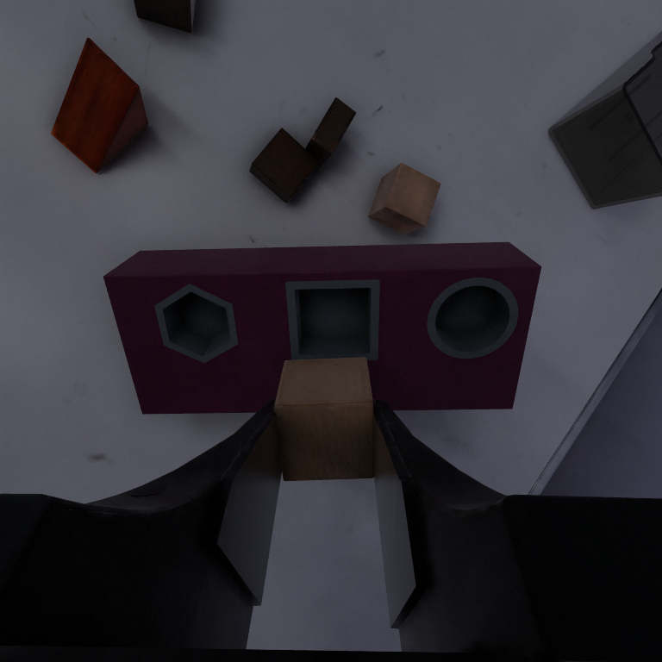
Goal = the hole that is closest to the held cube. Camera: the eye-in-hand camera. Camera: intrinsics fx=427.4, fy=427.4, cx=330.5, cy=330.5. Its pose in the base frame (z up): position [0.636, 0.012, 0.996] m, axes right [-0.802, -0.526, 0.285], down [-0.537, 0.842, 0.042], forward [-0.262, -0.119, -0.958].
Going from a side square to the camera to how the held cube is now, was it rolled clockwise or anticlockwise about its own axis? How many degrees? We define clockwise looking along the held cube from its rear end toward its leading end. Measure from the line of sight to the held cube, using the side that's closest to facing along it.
5° anticlockwise
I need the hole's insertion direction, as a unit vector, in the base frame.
[0.00, -0.50, -0.87]
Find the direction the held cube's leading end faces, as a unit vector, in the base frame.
[-0.02, -0.46, -0.89]
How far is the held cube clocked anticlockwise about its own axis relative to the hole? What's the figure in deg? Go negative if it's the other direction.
1
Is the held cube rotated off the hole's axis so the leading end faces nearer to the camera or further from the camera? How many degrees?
3° further
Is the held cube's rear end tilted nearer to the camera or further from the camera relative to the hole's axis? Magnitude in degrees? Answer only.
3° nearer
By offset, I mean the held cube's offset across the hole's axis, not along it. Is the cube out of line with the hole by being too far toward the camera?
No
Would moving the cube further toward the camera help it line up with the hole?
Yes
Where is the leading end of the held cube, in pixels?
(327, 392)
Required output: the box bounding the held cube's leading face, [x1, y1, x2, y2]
[284, 356, 367, 426]
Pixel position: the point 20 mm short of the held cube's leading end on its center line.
(326, 424)
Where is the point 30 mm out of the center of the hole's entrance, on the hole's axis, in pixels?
(332, 358)
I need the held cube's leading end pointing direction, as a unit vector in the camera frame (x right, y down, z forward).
[0.01, -0.41, 0.91]
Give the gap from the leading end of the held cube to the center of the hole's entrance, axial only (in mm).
29.6
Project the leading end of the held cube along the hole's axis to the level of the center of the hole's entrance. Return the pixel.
(328, 353)
